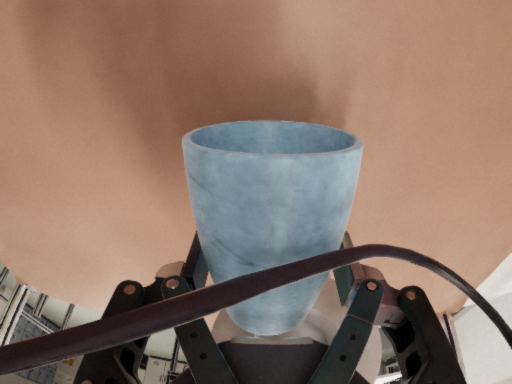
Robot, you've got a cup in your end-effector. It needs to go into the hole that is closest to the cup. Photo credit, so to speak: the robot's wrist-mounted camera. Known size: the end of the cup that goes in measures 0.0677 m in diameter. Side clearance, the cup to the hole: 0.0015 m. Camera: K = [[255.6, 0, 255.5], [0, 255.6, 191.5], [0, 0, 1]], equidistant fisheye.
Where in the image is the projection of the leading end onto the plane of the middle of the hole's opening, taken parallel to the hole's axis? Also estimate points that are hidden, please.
[266, 326]

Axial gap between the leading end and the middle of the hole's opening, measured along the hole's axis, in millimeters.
Unclear from this far: roughly 30 to 53 mm. A closer look would help.

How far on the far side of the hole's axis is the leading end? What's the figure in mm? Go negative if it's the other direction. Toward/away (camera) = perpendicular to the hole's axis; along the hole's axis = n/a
9.8

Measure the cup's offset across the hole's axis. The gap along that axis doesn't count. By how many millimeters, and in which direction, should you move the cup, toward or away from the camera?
9.8 mm toward the camera

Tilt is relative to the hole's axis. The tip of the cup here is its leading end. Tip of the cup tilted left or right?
Right

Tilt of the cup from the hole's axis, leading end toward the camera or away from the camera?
Toward

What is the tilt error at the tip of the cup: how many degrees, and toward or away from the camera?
17° toward the camera

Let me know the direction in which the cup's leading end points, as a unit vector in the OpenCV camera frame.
[0.00, 0.91, 0.40]

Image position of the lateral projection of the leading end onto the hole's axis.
[308, 326]

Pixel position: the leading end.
[267, 303]

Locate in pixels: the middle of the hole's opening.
[298, 345]
